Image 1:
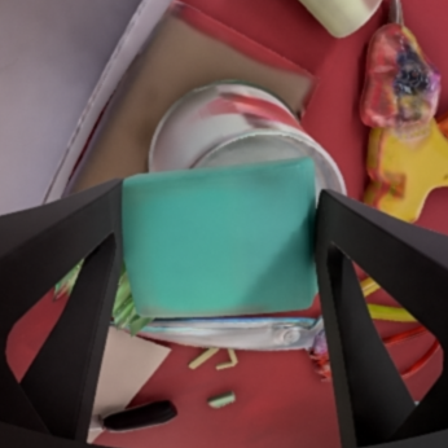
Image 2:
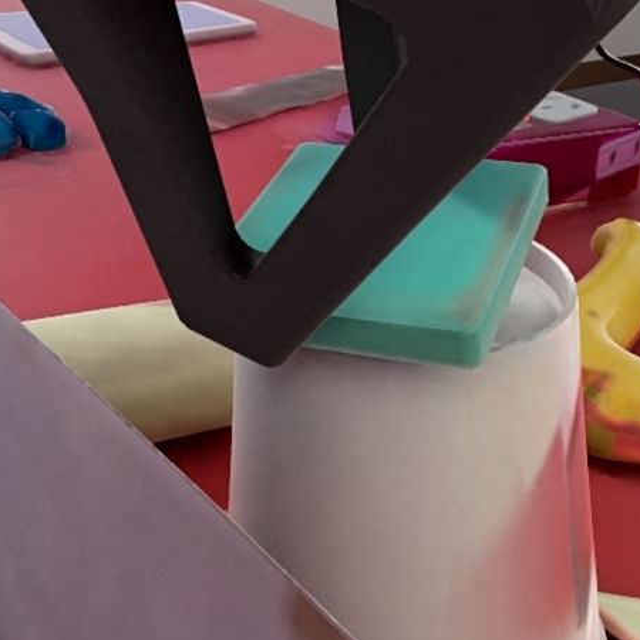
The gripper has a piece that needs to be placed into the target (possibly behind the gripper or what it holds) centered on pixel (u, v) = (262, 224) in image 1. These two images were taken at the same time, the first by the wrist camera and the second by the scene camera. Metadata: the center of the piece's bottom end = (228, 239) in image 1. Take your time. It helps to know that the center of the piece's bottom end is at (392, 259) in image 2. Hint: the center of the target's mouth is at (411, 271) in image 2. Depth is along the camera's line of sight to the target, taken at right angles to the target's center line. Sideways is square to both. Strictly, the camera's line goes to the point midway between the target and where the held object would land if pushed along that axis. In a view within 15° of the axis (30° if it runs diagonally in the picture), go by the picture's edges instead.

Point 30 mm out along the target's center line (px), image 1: (298, 277)
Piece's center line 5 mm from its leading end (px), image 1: (229, 247)
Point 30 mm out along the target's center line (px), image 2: (423, 88)
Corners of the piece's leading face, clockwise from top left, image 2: (311, 169), (548, 197), (501, 382), (194, 337)
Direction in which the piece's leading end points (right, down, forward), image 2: [-0.02, 0.86, 0.51]
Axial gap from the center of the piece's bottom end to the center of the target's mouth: 7 mm
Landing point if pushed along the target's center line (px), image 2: (389, 300)
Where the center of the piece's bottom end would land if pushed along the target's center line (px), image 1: (224, 229)

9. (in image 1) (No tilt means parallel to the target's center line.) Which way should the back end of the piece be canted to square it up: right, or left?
It should be canted right.

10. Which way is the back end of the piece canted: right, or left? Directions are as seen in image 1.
It's canted left.

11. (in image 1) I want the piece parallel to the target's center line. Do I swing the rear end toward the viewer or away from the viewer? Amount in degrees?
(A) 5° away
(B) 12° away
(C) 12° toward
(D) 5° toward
A

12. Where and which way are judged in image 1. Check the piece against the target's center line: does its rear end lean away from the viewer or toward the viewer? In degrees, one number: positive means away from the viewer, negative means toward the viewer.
-5

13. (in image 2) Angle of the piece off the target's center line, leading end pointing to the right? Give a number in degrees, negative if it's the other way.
+4
